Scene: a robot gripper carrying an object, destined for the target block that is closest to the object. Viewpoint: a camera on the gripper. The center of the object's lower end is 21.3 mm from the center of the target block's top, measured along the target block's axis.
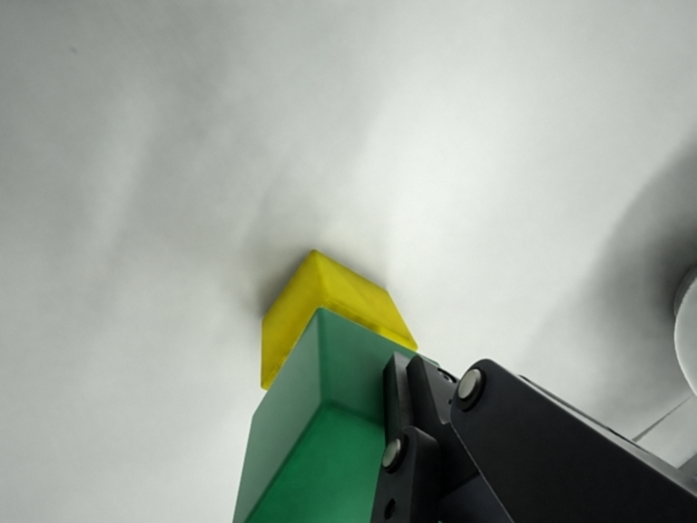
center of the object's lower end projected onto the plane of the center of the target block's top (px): (336,351)
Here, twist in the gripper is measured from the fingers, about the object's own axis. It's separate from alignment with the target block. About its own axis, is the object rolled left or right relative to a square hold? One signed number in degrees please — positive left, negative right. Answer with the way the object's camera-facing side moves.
1
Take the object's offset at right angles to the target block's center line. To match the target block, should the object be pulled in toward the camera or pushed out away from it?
Pushed out
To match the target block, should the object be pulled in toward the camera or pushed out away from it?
Pushed out
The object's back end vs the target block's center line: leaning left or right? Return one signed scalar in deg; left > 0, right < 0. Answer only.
4
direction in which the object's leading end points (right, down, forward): [-0.10, -0.32, 0.94]
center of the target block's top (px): (341,368)
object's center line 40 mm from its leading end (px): (359,484)
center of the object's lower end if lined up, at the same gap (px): (351,407)
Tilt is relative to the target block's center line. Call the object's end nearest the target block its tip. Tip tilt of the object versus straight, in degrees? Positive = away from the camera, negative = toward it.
+8°
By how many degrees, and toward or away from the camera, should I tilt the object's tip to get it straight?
8 degrees, toward the camera.
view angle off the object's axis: 37 degrees
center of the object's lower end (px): (345,388)
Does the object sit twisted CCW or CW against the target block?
It sits twisted 5° CCW.
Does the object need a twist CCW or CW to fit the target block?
It needs a 5° twist CW.
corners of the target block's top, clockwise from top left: (326,299), (421,348), (354,426), (258,389)
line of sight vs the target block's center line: 42 degrees
